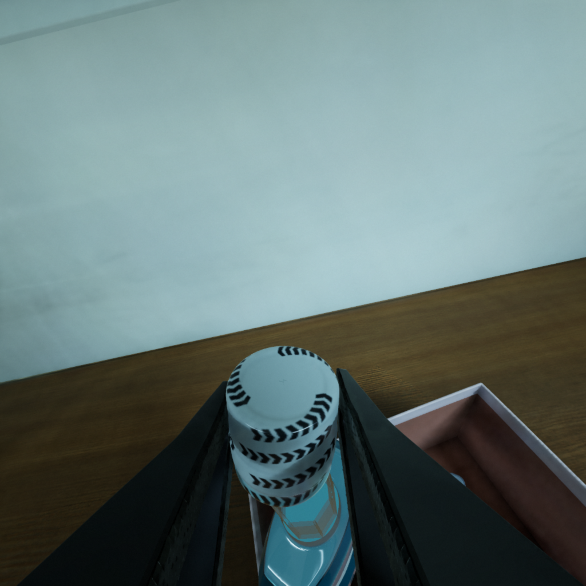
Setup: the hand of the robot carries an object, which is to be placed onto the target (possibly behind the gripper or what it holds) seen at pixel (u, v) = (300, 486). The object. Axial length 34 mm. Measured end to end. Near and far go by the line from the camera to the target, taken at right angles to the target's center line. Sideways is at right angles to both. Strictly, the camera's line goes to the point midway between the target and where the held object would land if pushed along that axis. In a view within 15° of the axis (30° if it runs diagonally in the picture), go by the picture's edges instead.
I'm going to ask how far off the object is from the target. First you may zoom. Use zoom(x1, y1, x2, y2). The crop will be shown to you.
zoom(210, 340, 420, 550)
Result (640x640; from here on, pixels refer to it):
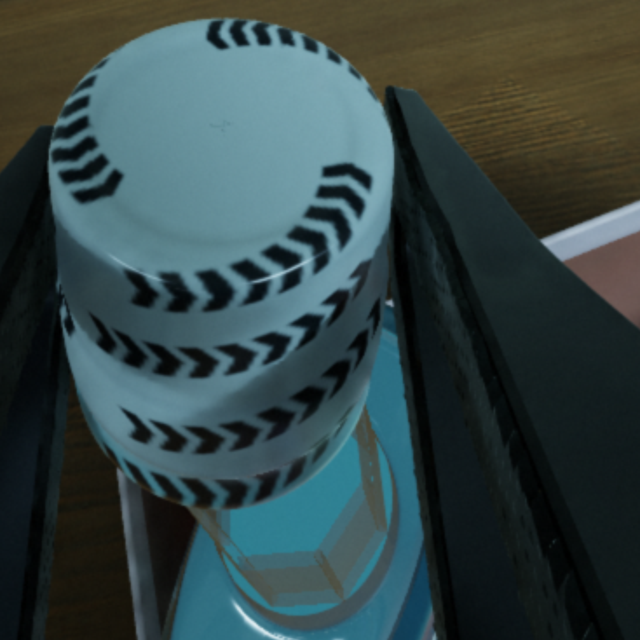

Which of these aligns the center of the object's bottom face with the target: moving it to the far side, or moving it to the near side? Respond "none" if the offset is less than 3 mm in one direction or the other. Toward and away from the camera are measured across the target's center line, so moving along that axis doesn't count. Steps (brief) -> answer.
Bottom at (224,340), target at (274,446)
Gap along the axis ≈ 30.7 mm
Pushed straight on, it lands at (270,427)
Its miss has a component of 17.4 px to the far side
Scale that way ≈ 8.39 px/mm
Offset = 17.4 / 8.39 = 2.1 mm
Final answer: none

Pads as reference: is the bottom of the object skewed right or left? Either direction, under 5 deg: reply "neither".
neither

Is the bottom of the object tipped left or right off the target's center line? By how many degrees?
Left, 15 deg

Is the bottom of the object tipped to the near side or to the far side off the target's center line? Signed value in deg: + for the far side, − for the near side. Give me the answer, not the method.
-3

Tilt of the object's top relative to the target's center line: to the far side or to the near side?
Far side

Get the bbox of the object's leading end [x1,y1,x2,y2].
[76, 212, 371, 515]

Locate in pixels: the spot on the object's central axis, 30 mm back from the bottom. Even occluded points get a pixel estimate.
(222,153)

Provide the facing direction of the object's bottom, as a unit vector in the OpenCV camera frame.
[-0.01, 0.87, 0.49]

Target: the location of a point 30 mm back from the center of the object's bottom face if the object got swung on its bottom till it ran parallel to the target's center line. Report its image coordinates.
(155,208)

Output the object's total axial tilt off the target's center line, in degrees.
15 deg
